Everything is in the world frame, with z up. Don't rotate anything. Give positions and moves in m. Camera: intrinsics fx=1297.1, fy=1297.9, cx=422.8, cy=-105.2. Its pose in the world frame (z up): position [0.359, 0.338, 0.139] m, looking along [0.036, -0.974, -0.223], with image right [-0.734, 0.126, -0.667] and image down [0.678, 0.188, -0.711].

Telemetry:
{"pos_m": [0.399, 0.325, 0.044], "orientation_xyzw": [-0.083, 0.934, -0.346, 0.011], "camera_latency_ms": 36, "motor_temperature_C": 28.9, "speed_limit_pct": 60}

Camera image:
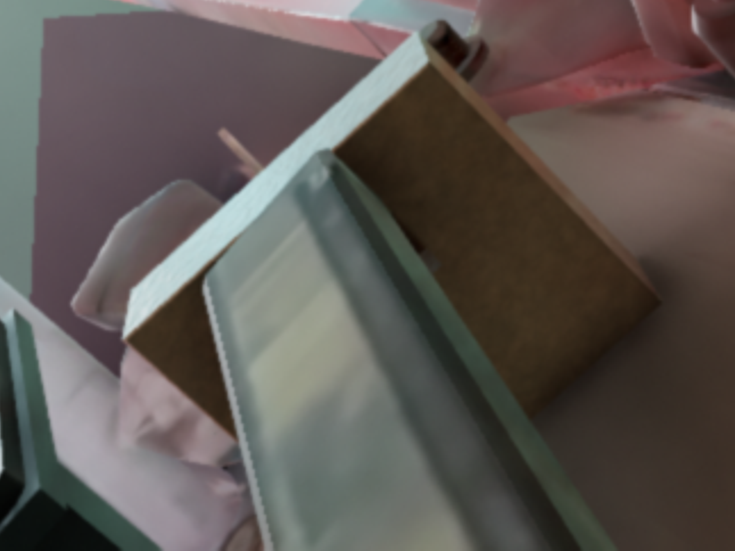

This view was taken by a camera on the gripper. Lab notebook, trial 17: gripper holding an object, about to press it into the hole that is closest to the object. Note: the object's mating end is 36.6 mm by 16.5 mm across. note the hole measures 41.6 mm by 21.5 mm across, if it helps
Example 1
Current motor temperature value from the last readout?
28.9 C
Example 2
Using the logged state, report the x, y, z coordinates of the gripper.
[0.399, 0.325, 0.044]
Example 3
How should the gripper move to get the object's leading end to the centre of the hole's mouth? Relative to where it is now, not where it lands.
[0.004, -0.004, -0.017]
